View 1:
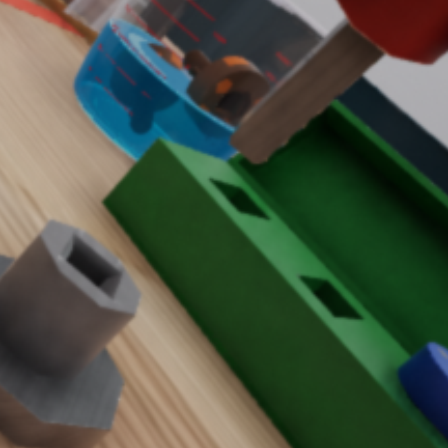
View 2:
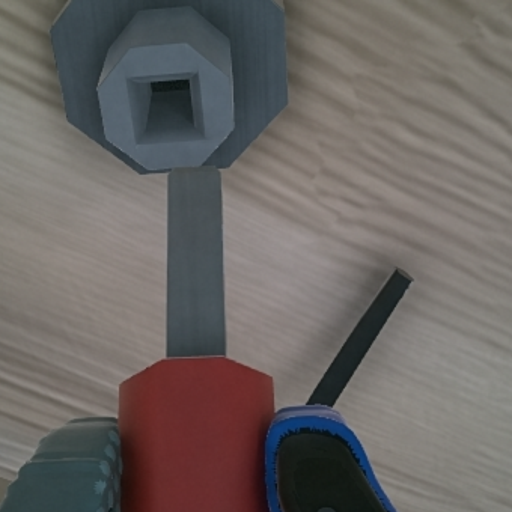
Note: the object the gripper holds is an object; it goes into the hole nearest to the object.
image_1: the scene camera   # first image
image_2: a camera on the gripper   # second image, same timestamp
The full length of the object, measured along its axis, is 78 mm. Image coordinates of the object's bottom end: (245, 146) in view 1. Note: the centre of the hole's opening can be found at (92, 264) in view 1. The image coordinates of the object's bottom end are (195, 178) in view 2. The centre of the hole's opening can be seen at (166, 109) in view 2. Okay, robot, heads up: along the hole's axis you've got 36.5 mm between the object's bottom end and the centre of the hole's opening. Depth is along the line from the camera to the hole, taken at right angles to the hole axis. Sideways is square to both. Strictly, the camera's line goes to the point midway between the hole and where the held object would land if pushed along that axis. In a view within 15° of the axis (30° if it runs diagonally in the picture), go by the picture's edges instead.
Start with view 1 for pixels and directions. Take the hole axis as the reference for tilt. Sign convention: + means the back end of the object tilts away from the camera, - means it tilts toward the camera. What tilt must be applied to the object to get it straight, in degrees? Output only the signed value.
+23
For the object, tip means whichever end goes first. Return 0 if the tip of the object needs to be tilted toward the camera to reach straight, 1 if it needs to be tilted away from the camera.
0
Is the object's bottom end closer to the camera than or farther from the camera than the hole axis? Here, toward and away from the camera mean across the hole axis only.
Farther
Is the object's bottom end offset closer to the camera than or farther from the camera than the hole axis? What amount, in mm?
5 mm farther
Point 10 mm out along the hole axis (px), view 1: (124, 229)
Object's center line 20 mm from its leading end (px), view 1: (319, 77)
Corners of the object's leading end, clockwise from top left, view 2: (168, 163), (218, 161), (221, 192), (173, 194)
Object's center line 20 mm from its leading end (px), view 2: (196, 294)
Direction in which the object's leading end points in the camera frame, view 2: [-0.02, -0.87, 0.50]
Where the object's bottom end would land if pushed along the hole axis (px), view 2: (201, 83)
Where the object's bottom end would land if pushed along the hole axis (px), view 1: (121, 278)
